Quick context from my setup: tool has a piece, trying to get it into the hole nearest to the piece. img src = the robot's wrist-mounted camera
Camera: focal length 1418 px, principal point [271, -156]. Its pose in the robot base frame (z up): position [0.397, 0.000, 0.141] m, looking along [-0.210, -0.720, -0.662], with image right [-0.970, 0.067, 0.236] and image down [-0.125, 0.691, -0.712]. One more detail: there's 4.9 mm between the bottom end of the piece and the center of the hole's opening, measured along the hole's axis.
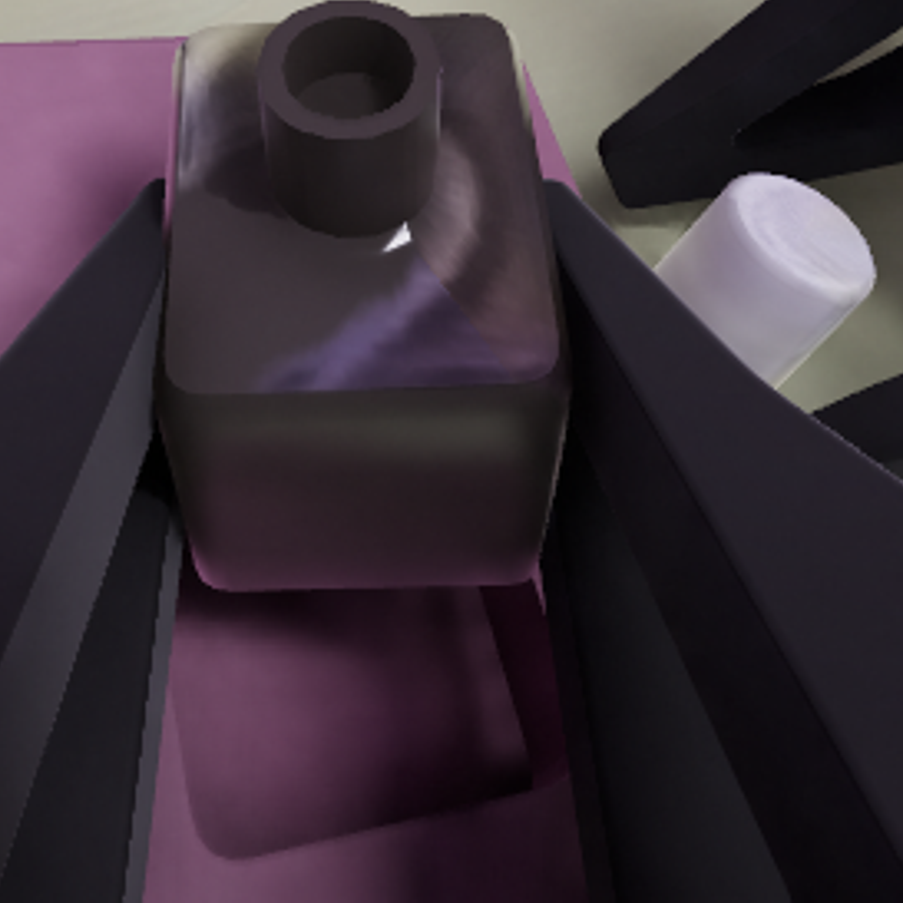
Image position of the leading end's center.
[360, 393]
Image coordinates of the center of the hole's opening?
[343, 551]
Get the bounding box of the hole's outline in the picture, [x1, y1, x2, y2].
[117, 318, 599, 869]
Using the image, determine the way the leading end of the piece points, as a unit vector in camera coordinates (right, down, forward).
[0.03, 0.76, 0.65]
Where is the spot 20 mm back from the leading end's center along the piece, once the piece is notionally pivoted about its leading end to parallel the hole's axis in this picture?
[436, 268]
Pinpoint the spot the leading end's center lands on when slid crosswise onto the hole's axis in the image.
[360, 527]
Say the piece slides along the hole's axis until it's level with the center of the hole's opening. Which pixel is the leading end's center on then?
[344, 419]
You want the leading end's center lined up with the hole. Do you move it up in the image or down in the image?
Down
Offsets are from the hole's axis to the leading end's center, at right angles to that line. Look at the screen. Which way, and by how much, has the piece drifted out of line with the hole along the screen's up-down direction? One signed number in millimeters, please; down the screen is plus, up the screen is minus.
-10.8 mm
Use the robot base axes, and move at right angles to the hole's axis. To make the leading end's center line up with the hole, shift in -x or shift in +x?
+x
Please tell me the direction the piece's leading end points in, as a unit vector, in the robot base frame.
[-0.26, 0.05, -0.96]
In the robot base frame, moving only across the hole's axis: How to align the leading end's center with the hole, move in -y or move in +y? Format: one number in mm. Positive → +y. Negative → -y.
10.7
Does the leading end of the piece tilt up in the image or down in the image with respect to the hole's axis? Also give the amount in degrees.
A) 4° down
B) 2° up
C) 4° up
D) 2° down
D
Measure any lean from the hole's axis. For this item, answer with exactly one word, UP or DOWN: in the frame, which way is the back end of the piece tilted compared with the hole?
UP
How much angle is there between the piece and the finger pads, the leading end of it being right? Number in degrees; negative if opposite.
0
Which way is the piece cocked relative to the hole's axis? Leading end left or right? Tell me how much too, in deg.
Right, 15°
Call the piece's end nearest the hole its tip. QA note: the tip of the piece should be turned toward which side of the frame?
Left
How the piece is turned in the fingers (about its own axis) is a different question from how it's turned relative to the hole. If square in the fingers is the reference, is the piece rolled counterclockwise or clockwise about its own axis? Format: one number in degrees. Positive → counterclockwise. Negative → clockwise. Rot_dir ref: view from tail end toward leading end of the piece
1
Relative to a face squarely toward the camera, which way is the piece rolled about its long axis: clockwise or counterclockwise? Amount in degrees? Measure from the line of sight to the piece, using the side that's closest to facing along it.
Counterclockwise, 4°
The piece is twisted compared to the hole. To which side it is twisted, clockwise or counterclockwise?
Clockwise
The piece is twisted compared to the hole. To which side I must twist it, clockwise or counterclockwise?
Counterclockwise
